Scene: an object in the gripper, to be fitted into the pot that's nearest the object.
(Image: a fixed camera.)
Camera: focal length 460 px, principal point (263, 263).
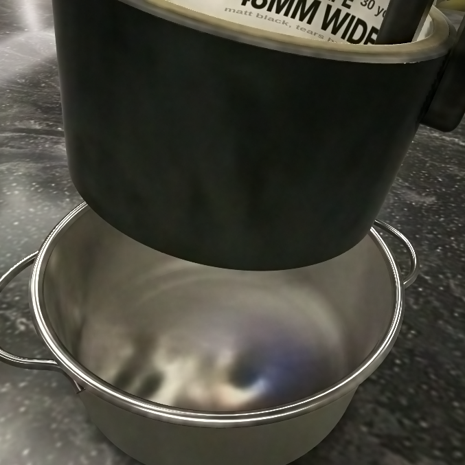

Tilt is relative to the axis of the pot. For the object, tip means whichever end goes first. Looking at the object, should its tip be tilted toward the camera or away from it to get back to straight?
toward
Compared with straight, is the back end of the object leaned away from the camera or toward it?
Toward the camera
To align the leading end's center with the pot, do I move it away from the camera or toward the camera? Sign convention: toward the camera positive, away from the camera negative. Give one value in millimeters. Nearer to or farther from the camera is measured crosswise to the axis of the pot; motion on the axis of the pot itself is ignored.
-0.4
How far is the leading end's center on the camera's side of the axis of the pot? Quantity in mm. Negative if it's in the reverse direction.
0.4
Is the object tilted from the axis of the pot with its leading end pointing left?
Yes
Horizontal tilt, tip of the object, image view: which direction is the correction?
Right
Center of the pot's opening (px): (225, 256)
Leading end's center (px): (231, 162)
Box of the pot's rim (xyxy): [40, 168, 394, 410]
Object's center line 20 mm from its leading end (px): (243, 96)
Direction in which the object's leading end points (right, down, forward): [-0.21, 0.70, 0.68]
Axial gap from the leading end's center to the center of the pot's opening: 36.4 mm
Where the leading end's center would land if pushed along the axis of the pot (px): (227, 257)
